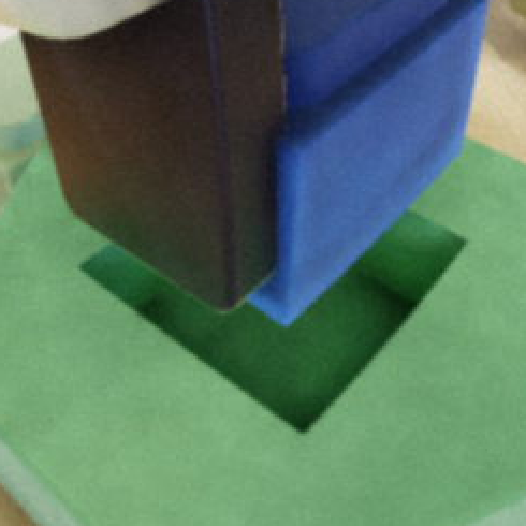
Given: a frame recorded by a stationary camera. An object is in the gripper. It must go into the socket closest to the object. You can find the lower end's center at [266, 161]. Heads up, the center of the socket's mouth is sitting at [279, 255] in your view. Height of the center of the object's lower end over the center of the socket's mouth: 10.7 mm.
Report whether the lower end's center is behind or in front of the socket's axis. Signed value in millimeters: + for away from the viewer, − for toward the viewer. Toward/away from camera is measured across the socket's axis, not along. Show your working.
Lower end at [266, 161], socket at [279, 255]
Gap along the axis ≈ 10.7 mm
Pushed straight in, it lands at [264, 233]
Its miss has a component of 22.1 px away from the viewer
Scale that way ≈ 6.04 px/mm
Offset = 22.1 / 6.04 = 3.7 mm
Final answer: 3.7
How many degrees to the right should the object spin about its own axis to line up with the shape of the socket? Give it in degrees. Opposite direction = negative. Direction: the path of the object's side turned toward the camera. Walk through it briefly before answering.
Across its lower end, its midline runs from [166, 107] to [388, 229]
Matched to the socket, that would run from [163, 108] to [391, 226]
So it's rolled about 2° to the left
Final answer: 2
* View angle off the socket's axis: 45°
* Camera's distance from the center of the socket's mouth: 8.1 cm
